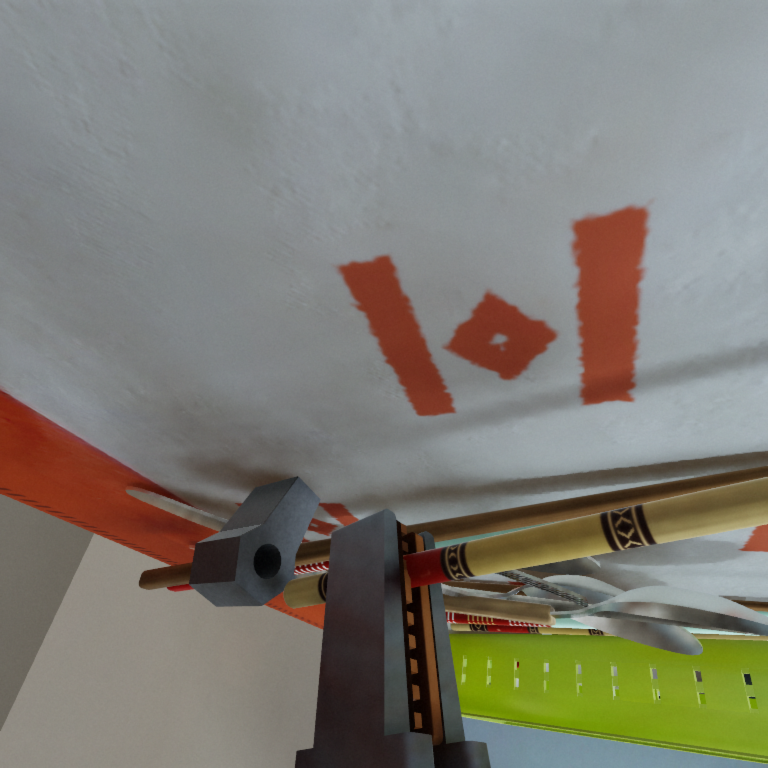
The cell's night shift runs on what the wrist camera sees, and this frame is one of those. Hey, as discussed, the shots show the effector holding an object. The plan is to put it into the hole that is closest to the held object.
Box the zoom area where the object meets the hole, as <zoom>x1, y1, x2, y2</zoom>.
<zoom>210, 530, 380, 700</zoom>
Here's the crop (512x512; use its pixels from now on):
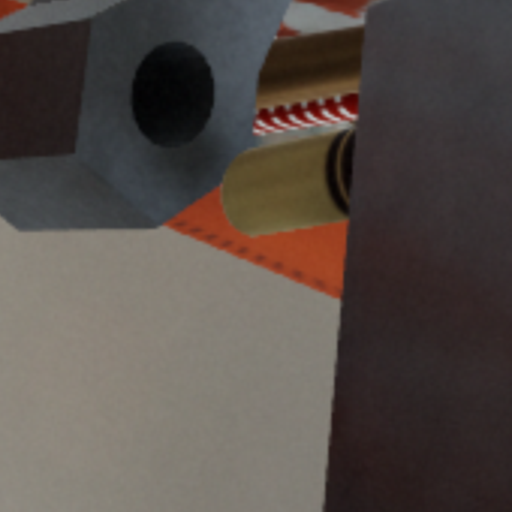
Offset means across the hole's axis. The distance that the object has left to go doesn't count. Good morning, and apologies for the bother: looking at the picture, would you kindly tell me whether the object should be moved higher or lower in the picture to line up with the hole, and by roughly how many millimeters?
Higher, by 8 mm
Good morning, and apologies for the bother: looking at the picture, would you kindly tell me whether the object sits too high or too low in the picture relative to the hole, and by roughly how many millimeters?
Too low, by 8 mm
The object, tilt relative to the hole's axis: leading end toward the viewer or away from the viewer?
Toward
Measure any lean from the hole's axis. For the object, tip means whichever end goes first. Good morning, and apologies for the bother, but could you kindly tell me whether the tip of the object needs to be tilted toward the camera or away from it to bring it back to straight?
Away
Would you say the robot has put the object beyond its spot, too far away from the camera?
Yes
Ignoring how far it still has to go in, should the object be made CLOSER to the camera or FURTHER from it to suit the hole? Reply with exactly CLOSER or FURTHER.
CLOSER
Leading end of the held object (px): (246, 193)
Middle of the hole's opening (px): (173, 93)
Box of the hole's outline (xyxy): [131, 41, 214, 147]
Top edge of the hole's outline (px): (175, 40)
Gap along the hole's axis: 5 mm
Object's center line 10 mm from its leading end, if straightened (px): (327, 190)
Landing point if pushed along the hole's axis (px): (212, 195)
